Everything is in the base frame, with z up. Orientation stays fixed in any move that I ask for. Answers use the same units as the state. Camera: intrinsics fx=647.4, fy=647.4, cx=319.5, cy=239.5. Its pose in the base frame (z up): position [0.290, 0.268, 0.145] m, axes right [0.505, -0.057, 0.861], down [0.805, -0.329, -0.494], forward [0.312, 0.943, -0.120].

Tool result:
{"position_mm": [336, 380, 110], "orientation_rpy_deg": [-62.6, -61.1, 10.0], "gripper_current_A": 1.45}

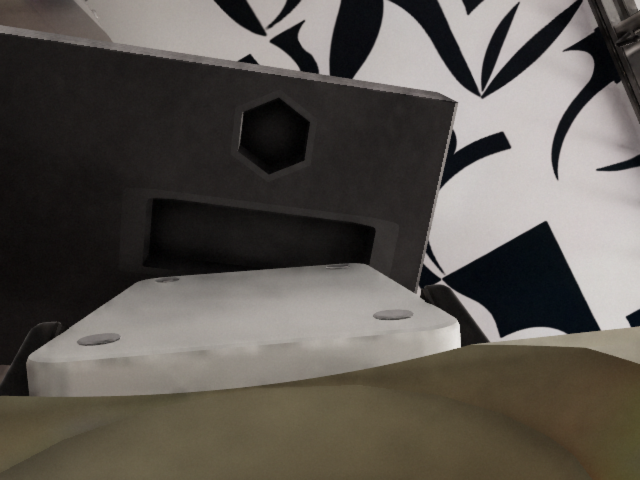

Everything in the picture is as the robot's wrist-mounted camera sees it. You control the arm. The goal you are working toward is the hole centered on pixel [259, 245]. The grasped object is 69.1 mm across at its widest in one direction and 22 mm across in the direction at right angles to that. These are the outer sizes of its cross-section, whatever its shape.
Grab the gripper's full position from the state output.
[336, 380, 110]

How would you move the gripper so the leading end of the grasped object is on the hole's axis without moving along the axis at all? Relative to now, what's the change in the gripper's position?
[-14, 0, 10]
